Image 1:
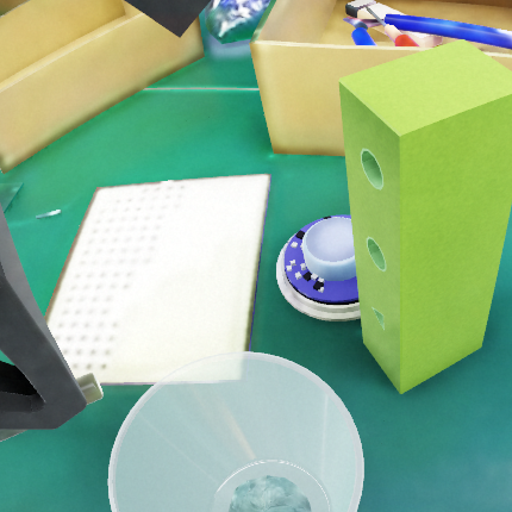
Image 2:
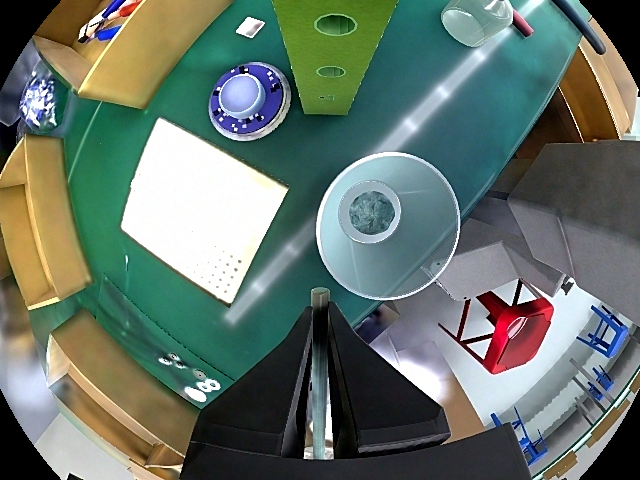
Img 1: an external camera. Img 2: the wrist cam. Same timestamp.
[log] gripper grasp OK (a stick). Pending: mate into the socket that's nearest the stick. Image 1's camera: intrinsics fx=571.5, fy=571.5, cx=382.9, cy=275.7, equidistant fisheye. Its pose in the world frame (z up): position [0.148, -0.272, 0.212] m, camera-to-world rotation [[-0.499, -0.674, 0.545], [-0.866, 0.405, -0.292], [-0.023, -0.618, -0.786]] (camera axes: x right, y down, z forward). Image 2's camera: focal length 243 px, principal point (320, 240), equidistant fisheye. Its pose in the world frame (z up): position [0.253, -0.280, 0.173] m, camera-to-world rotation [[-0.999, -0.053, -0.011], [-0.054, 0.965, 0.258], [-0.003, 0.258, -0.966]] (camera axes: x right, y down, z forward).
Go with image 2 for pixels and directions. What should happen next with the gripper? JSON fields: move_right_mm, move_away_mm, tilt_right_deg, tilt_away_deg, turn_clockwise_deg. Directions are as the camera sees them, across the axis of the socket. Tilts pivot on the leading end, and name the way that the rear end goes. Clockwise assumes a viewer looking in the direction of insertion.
{"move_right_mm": 2.3, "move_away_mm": 0.1, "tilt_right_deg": -1, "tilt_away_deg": 7, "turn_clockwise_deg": 0}
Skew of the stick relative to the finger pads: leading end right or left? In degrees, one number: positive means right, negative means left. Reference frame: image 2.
0
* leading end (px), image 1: (98, 384)
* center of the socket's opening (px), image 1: (376, 254)
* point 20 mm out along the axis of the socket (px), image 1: (320, 281)
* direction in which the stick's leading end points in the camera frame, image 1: [0.84, -0.36, 0.41]
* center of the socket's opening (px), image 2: (331, 72)
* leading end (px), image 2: (320, 289)
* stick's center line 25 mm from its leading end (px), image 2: (320, 337)
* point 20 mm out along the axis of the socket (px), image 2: (330, 115)
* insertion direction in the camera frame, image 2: [0.02, -0.97, -0.26]
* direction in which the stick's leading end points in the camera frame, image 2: [0.01, -0.99, -0.14]
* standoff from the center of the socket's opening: 94.6 mm
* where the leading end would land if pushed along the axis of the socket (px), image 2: (325, 71)
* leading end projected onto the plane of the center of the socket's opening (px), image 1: (372, 249)
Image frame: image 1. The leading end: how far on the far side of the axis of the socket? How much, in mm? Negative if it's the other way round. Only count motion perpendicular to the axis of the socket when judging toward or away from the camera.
1.3
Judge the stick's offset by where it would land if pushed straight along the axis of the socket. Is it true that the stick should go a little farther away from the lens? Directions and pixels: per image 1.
No
